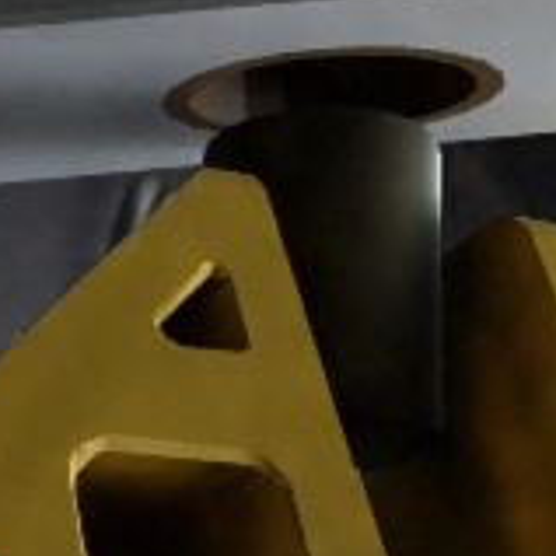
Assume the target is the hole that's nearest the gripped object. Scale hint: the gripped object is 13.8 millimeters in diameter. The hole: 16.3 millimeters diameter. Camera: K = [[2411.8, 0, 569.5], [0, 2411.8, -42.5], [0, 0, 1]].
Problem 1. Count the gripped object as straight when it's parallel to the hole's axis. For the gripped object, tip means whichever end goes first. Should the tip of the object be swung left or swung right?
It should be swung left.
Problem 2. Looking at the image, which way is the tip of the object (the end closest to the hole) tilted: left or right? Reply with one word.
right
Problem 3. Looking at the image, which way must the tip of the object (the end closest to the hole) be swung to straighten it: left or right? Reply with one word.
left
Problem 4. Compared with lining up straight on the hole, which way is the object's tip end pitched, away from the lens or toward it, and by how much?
Away from the lens, 8°
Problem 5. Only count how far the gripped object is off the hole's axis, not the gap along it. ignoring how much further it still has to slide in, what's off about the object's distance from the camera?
it's too far
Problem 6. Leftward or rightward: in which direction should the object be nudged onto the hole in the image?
Rightward
